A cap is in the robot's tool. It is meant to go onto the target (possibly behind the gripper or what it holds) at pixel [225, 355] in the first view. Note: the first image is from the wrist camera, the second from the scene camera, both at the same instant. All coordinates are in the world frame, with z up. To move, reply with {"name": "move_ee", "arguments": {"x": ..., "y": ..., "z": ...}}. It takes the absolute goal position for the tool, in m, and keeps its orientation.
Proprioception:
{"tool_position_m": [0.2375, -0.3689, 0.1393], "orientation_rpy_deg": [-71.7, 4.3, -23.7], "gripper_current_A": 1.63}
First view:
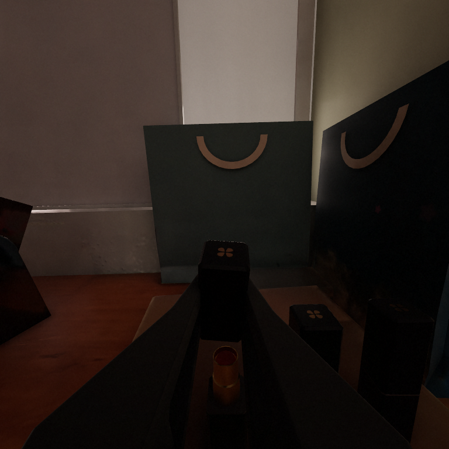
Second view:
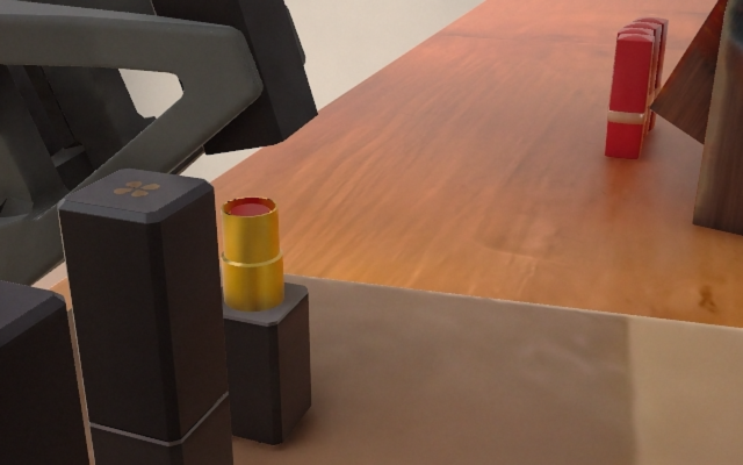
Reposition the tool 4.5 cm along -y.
{"name": "move_ee", "arguments": {"x": 0.2375, "y": -0.4139, "z": 0.1393}}
